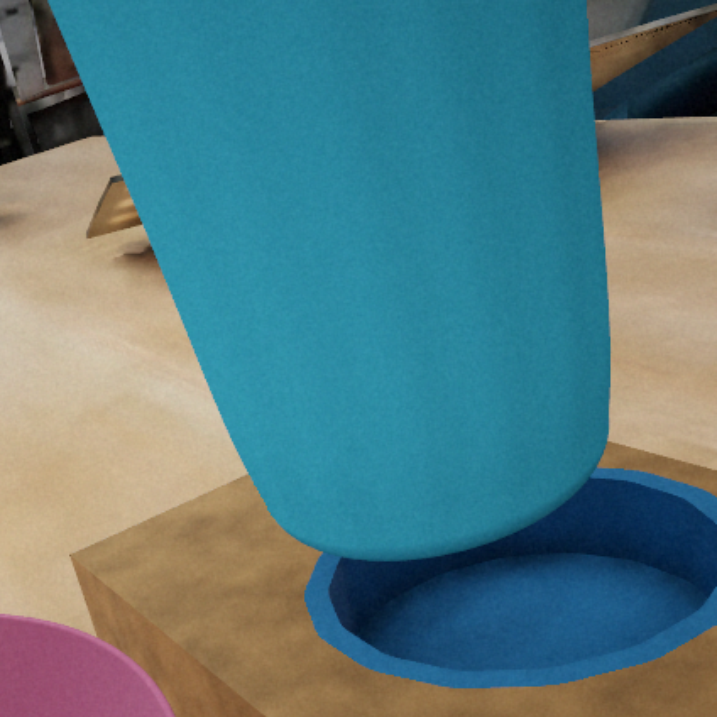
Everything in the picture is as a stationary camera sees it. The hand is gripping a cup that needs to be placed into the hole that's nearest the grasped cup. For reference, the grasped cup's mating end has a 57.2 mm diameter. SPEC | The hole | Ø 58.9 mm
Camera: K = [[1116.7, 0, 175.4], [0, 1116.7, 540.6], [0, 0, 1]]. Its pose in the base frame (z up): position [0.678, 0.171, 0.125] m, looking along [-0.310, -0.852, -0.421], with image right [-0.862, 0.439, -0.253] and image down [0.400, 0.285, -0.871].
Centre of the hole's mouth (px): [516, 561]
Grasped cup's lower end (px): [434, 477]
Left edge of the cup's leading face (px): [282, 509]
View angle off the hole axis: 61°
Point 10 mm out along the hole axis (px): [508, 504]
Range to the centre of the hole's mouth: 18.3 cm
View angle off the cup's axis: 61°
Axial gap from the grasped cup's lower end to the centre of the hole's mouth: 12.4 mm
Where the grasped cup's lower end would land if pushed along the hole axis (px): [446, 544]
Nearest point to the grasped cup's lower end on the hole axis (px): [506, 490]

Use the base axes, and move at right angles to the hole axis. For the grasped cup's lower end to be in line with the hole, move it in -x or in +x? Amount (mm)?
3.0 mm -x

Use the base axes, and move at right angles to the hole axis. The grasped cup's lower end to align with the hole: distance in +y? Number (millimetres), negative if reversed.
+13.5

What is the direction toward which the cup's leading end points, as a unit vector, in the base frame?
[-0.09, -0.03, -1.00]

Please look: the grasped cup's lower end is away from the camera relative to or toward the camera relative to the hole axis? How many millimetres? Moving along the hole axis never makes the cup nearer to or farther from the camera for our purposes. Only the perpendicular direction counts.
9.1 mm away

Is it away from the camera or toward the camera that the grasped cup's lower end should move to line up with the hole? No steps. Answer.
Toward

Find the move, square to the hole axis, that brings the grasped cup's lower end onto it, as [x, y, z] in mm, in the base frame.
[-3.0, 13.5, 0.0]

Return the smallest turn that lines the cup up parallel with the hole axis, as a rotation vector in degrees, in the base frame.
[1, -5, 0]

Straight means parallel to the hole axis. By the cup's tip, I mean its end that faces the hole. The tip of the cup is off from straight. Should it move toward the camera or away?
toward

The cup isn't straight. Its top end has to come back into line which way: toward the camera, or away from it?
away

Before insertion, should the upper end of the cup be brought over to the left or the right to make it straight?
right

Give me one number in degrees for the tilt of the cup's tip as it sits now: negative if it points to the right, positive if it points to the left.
-3°

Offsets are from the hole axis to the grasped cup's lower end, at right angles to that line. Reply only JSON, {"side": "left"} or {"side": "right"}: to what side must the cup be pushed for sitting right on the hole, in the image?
{"side": "right"}
